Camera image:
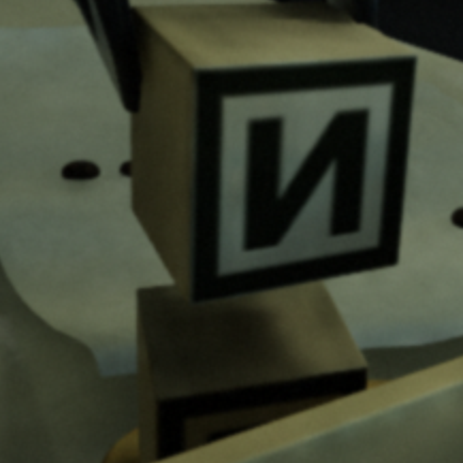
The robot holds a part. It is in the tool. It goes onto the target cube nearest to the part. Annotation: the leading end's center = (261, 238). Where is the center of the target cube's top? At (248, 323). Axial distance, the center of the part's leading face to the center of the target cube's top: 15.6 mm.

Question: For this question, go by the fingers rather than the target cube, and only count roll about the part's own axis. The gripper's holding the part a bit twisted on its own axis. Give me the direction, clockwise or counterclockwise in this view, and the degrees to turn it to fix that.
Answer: Clockwise, 11°

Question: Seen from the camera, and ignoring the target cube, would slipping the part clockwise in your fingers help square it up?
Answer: Yes

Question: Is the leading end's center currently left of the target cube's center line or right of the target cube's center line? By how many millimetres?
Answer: 1.5 mm right

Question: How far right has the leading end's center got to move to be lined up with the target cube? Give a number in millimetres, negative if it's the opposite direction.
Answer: -1.5

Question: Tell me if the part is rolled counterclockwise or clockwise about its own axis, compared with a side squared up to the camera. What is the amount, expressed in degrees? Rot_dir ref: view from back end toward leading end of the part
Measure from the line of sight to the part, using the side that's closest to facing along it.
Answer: 20° counterclockwise

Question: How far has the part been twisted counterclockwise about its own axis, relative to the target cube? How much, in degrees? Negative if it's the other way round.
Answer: 8

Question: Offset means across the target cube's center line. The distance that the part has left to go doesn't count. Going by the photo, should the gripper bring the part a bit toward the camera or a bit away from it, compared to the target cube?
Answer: A bit away from the camera, 2.6 mm.

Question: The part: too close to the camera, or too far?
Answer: Too close
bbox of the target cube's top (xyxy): [135, 267, 370, 397]
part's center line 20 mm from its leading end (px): (265, 105)
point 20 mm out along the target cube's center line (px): (251, 202)
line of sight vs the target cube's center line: 58°
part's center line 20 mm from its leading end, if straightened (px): (266, 105)
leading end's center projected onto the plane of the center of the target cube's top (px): (258, 332)
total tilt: 0°
